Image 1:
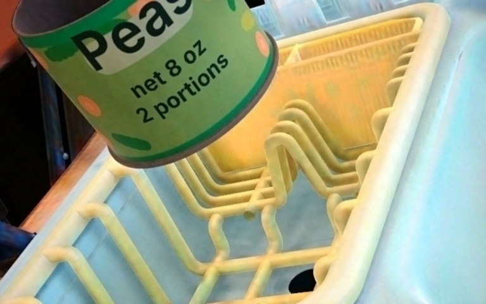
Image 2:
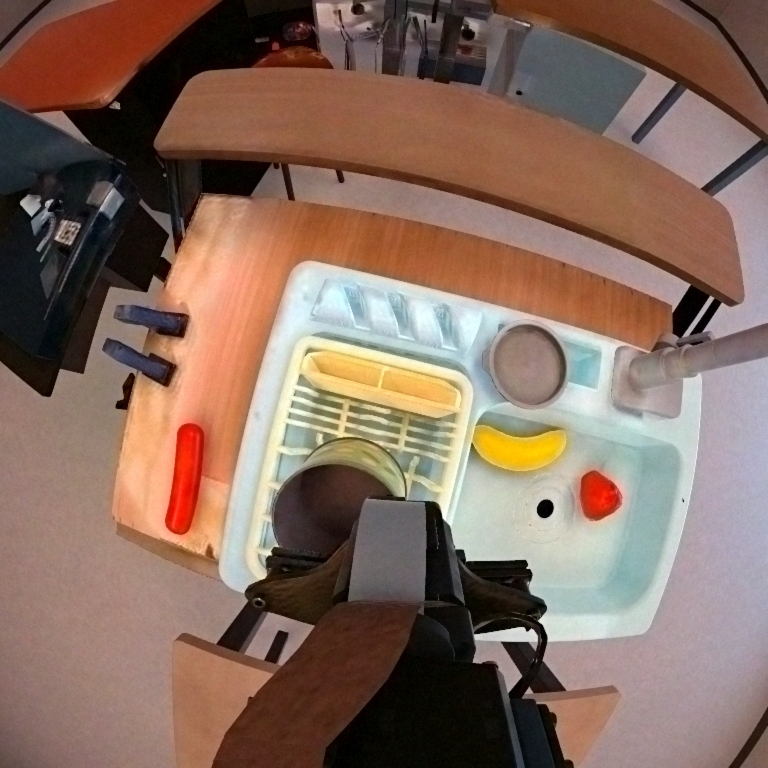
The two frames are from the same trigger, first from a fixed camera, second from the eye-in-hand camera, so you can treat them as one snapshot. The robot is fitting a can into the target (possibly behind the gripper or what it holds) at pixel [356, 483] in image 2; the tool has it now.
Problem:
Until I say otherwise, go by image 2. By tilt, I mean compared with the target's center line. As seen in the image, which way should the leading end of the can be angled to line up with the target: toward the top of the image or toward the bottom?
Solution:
bottom
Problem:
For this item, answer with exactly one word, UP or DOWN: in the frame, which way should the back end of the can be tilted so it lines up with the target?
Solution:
UP
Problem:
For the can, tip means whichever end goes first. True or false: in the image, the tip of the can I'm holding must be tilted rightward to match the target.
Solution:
False
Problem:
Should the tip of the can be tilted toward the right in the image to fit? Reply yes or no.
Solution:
no
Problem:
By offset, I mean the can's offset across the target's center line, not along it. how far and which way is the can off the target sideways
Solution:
2 mm left
